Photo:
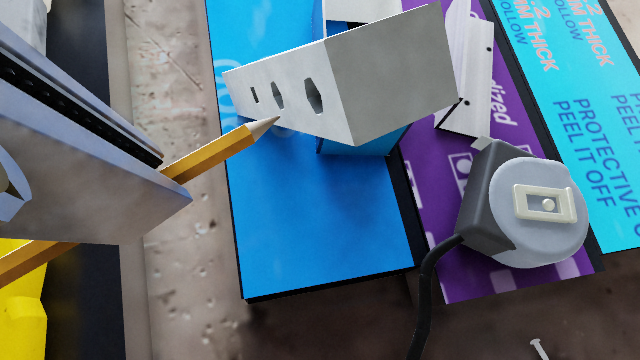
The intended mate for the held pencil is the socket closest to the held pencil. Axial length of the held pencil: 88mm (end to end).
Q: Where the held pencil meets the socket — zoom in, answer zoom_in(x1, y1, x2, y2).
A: zoom_in(200, 30, 320, 150)
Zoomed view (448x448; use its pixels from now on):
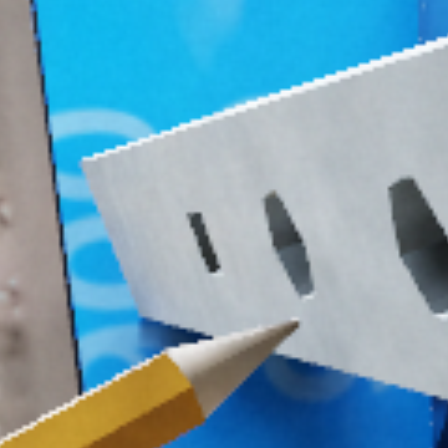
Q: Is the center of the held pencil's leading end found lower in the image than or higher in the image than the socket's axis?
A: Lower
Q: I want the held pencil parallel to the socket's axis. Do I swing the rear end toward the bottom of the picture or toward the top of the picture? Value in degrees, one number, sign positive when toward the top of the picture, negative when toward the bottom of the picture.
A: 7
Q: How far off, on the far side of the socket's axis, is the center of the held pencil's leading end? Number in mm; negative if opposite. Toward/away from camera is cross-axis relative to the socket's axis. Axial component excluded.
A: 0
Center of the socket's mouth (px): [288, 246]
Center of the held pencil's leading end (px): [298, 321]
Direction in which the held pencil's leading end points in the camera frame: [0.80, -0.52, 0.31]
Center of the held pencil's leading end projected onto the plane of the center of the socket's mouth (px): [314, 315]
